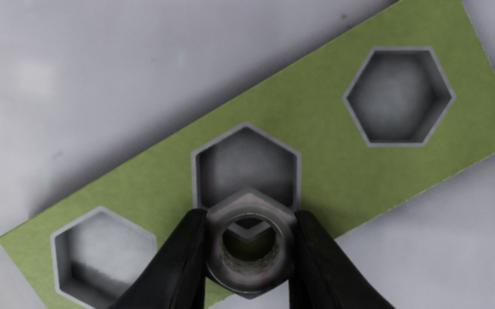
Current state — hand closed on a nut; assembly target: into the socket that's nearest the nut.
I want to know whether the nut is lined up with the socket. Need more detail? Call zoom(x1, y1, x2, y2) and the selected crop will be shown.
zoom(60, 39, 330, 309)
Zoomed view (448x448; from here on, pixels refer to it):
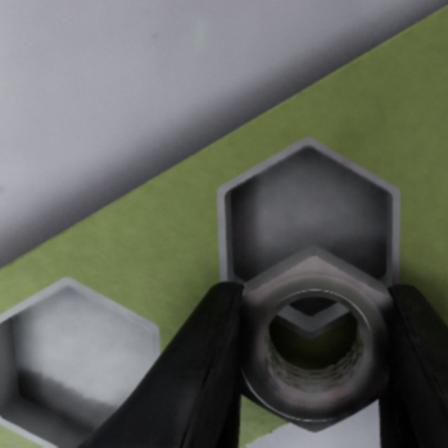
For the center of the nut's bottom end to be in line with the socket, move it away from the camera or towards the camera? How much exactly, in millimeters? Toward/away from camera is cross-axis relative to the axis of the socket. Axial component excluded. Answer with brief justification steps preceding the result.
Leading end at [313, 323], socket at [309, 241]
Gap along the axis ≈ 2.4 mm
Pushed straight in, it lands at [313, 318]
Its miss has a component of 77.1 px away from the camera
Scale that way ≈ 5.75 px/mm
Offset = 77.1 / 5.75 = 13.4 mm
=> 13.4 mm towards
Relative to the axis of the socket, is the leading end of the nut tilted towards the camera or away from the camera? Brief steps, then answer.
If it were straight, the nut would be seen about 21° from end-on
It's seen about 17° from end-on
Its rear end leans 21 - 17 = 4° towards the camera, so its leading end points away from the camera
=> Away
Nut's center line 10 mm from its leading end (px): [314, 343]
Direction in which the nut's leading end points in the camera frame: [-0.01, -0.07, 1.00]
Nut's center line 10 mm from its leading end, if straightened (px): [313, 348]
